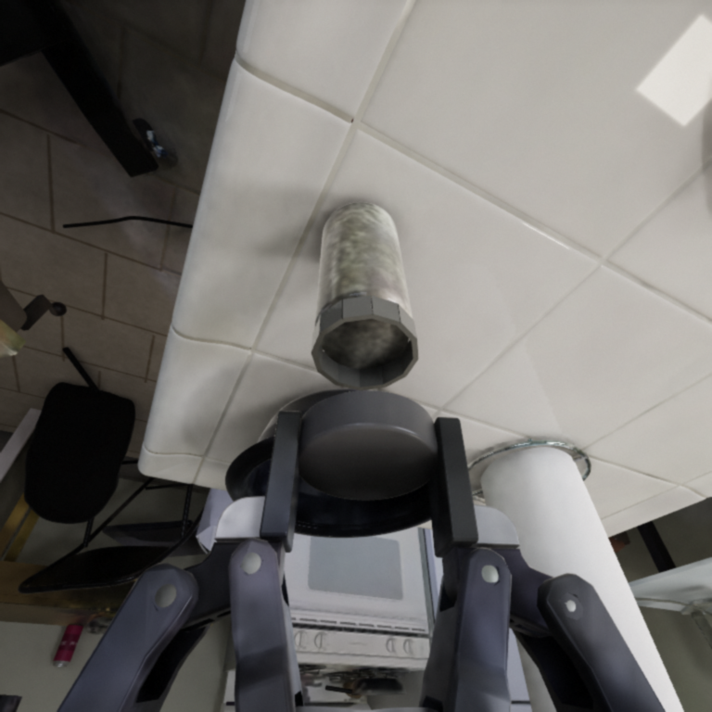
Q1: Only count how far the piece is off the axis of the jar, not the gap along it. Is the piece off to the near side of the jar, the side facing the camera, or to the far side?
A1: far
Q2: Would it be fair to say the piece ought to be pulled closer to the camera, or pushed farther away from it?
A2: pulled
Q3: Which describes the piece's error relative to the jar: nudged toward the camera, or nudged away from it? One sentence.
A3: It's nudged away from the camera.
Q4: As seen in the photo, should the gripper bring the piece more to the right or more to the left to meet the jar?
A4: It should bring it more to the right.
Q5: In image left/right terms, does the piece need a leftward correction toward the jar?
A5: No
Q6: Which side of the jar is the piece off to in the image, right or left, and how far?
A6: Left, 0.9 mm
